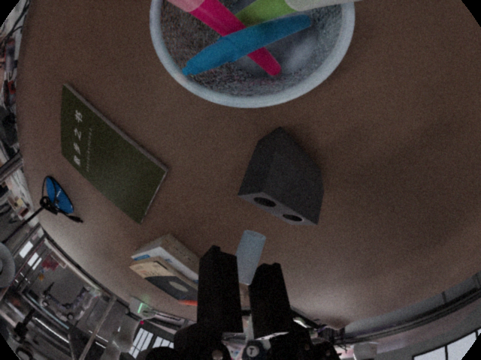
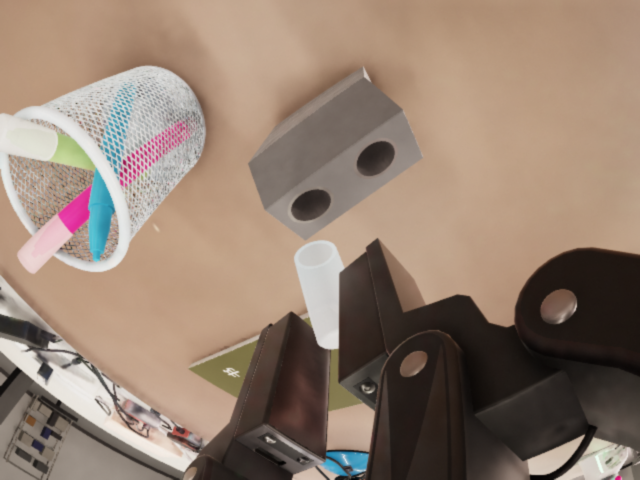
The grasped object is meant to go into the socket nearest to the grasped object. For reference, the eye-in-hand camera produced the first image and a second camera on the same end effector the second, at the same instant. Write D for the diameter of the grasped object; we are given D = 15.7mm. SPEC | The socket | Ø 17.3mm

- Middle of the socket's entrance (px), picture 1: [264, 202]
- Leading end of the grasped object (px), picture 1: [254, 234]
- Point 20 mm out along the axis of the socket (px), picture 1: [256, 227]
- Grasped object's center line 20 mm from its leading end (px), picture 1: [245, 263]
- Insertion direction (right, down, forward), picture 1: [0.32, -0.87, 0.37]
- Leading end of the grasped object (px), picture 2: [315, 255]
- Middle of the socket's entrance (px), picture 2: [311, 205]
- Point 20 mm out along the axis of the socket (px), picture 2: [329, 241]
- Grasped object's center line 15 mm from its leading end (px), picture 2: [327, 290]
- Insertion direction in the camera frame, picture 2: [-0.36, -0.73, 0.58]
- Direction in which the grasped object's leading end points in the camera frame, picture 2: [-0.26, -0.73, 0.63]
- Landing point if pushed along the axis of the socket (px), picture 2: [292, 205]
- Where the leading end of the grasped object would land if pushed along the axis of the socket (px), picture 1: [266, 198]

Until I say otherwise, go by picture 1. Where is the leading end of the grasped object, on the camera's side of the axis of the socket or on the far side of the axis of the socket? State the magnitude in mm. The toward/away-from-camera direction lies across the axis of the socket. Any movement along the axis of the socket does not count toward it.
8.5 mm to the camera's side

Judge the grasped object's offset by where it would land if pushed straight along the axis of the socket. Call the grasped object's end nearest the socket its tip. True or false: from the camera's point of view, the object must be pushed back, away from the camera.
True

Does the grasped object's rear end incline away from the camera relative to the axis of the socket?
No

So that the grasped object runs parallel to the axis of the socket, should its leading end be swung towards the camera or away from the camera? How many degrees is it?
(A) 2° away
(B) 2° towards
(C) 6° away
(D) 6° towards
D
